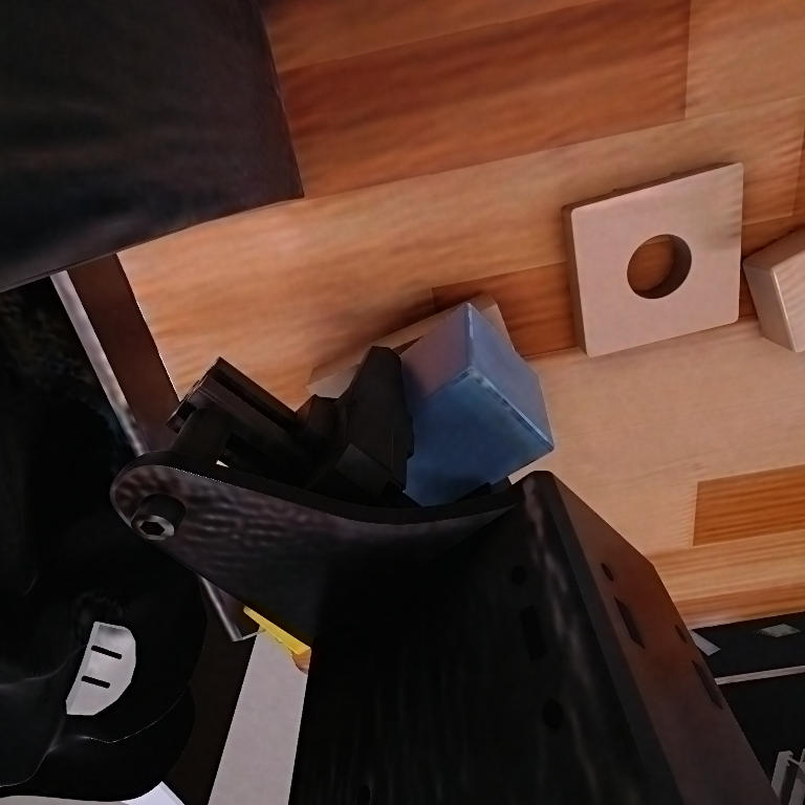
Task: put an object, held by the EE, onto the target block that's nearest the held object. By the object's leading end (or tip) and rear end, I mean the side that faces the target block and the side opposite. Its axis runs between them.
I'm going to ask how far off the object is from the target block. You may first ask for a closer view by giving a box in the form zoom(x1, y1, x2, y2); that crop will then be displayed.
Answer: zoom(160, 210, 600, 650)
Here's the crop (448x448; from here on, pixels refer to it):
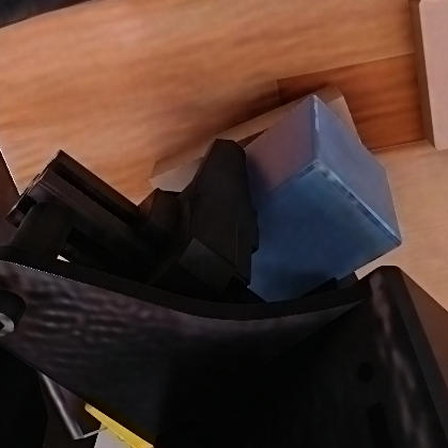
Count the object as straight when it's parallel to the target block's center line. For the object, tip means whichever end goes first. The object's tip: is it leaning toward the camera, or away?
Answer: toward
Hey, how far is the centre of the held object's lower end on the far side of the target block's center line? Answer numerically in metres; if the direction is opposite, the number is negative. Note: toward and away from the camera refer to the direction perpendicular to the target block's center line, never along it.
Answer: -0.0004
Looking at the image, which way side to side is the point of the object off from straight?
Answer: Right
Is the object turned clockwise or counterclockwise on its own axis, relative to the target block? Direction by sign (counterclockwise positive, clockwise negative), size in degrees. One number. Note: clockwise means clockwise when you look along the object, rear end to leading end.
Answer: 21
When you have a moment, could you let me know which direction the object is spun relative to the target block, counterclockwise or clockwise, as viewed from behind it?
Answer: Counterclockwise
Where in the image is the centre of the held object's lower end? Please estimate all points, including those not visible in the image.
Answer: [262, 196]
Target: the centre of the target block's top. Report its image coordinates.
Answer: [263, 181]
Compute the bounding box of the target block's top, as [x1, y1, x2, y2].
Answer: [147, 94, 377, 256]
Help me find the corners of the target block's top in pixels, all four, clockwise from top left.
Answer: [147, 178], [344, 94], [377, 184], [192, 256]
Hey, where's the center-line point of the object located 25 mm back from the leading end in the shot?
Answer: [256, 261]
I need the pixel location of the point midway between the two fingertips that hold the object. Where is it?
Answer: [254, 215]
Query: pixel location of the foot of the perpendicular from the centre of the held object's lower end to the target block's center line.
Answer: [264, 197]
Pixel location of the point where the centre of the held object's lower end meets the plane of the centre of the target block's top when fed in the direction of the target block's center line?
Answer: [261, 180]
